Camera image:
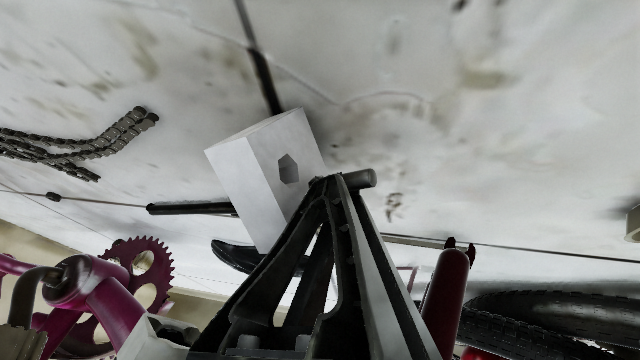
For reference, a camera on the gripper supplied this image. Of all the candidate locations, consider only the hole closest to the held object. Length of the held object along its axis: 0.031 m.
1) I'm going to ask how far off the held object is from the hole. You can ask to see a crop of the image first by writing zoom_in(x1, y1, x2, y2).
zoom_in(250, 90, 410, 250)
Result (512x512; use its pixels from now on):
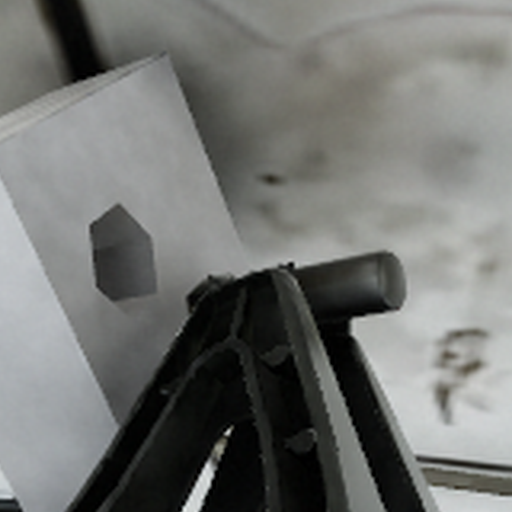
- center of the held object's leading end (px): (204, 315)
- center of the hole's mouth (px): (125, 260)
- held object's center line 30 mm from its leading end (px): (384, 281)
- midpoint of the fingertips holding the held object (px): (280, 314)
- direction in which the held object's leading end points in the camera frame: [-0.80, 0.17, 0.57]
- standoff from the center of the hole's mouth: 6.9 mm
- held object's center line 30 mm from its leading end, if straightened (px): (392, 285)
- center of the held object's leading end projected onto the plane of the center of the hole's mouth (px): (167, 321)

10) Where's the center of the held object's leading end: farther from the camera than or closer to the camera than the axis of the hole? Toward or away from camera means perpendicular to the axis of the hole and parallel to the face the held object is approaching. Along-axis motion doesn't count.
farther

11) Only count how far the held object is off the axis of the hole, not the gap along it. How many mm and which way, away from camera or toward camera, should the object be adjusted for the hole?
7.8 mm toward the camera.

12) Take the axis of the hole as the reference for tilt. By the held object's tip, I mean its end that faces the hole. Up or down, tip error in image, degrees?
Down 2°

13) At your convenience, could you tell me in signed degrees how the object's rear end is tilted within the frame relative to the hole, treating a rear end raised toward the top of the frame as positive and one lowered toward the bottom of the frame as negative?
+2°

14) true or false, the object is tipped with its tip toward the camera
false
